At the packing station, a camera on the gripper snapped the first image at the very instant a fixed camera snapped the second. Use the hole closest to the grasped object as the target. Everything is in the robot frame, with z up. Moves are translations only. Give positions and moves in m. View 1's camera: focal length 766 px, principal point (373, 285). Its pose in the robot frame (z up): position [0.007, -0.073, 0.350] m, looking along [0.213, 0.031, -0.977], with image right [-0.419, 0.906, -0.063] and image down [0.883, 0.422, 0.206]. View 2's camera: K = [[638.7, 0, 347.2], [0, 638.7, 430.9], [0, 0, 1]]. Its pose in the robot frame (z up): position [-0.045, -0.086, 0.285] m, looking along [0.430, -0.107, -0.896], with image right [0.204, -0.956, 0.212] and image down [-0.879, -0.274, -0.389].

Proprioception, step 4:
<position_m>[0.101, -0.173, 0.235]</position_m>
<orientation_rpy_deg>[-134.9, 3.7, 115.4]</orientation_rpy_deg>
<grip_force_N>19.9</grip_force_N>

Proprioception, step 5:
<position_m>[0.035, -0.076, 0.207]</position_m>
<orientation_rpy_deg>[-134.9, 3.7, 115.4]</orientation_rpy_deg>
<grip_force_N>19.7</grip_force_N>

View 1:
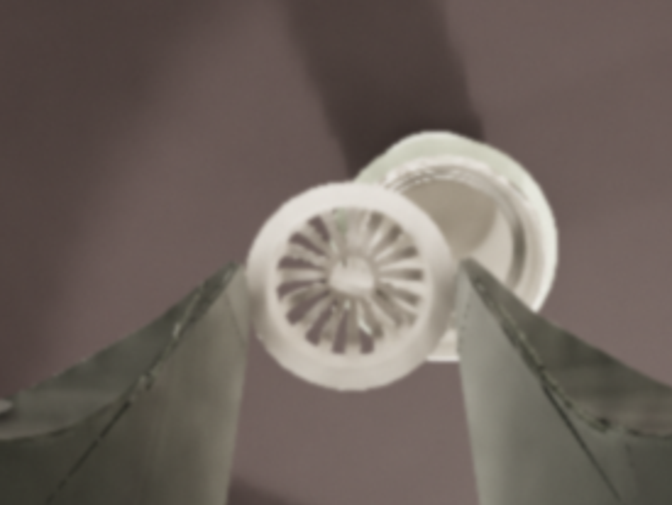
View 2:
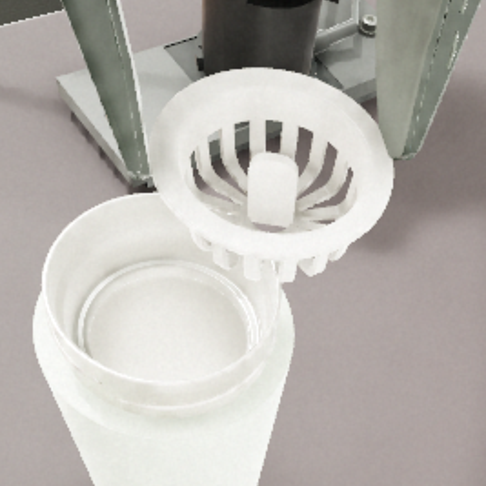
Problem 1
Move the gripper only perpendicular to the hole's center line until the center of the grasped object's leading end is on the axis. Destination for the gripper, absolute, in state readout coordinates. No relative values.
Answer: [0.027, -0.057, 0.207]

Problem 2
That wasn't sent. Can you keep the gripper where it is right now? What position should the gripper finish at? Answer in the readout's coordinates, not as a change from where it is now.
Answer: [0.035, -0.076, 0.207]

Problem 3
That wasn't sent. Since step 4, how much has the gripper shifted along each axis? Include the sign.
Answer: [-0.066, 0.097, -0.028]
